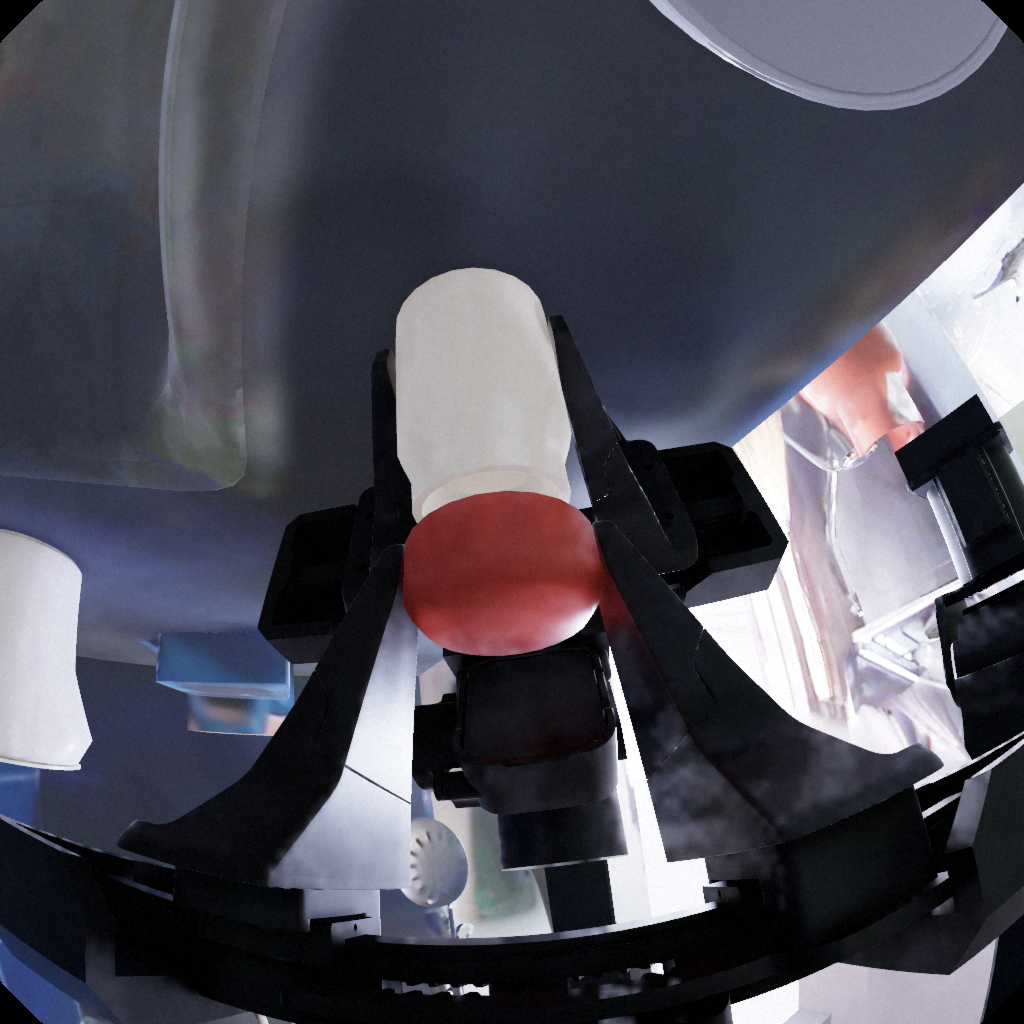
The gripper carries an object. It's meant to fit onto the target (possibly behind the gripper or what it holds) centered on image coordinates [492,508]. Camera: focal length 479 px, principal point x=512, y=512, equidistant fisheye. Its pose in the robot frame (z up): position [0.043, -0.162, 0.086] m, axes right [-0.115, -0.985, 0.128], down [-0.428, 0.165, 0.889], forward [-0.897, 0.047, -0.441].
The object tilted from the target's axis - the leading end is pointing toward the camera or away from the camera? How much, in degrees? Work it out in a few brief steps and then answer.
Leading end at x=500, y=554
10 mm back along its center line: x=504, y=594
If it were straight, that would be at x=505, y=597
The difference has a component of 2.8 px toward the camera
At about 1.33 px/mm, that's 2.8 / 1.33 = 2.1 mm
Its rear end leans asin(2.1 / 10) = 12° that way, so its leading end points away from the camera
=> Away, 12°

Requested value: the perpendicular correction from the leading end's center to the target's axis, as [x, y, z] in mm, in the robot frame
[6.7, -0.1, 0.0]

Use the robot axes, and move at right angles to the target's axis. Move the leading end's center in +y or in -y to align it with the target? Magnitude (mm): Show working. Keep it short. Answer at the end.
Move right ≈ -0.5 mm, along [-0.09, -1.00, 0.00]
Move away from the camera ≈ -6.6 mm, along [-1.00, 0.09, 0.00]
y: -0.5 × -1.0 + -6.6 × 0.09 = -0.1 mm
=> -y, 0.1 mm

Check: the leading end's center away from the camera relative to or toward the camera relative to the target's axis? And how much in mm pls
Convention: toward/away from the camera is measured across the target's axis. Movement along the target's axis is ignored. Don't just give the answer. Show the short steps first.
Leading end at x=500, y=554, target at x=492, y=508
Gap along the axis ≈ 8.0 mm
Pushed straight on, it lands at x=496, y=521
Its miss has a component of 13.3 px away from the camera
Scale that way ≈ 2.0 px/mm
Offset = 13.3 / 2.0 = 6.6 mm
=> Away, 6.6 mm

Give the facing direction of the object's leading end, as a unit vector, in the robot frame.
[-0.21, 0.00, -0.98]

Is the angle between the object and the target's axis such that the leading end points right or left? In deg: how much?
Right, 1°

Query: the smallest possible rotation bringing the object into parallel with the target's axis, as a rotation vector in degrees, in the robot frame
[0, -12, 0]

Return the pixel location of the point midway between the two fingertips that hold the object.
x=491, y=548

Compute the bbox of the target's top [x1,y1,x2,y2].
[412, 465, 569, 540]

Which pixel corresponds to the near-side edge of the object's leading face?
x=493, y=491

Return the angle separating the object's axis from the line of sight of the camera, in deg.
57°
